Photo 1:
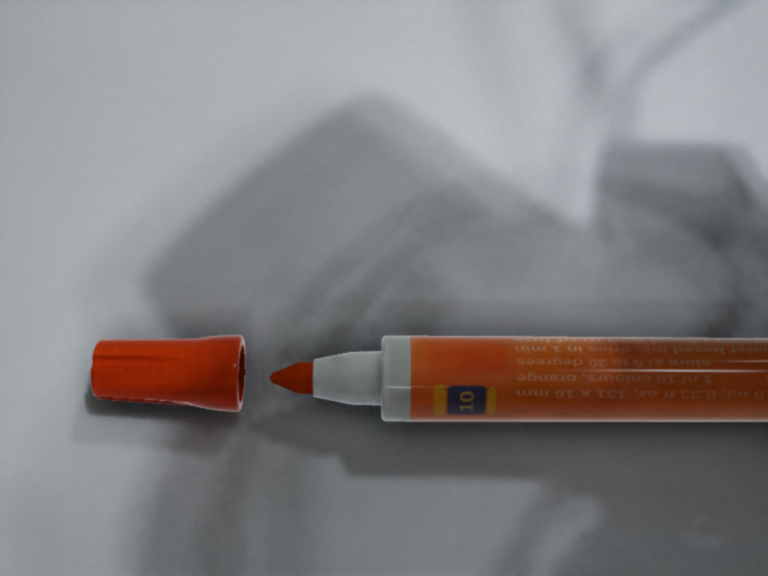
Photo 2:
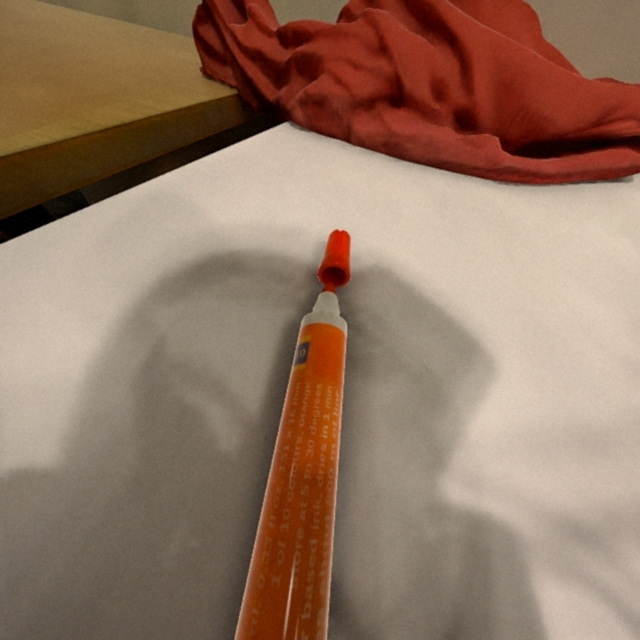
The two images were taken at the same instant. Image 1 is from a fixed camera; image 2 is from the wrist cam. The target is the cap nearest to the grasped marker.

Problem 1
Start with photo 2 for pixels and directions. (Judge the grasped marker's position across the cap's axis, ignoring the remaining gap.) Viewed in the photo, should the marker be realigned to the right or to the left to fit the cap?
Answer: Right
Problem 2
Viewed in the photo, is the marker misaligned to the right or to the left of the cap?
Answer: Left
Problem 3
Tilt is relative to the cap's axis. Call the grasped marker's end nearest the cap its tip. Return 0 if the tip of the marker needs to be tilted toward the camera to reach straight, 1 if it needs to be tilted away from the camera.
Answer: 0
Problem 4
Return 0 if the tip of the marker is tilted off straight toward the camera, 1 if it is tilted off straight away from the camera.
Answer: 1
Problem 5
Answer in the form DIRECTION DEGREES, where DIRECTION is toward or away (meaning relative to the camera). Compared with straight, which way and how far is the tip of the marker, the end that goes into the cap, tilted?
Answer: away 2
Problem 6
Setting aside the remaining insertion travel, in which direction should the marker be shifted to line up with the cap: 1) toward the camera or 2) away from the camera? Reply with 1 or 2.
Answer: 2
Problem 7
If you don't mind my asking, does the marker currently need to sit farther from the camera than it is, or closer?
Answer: farther
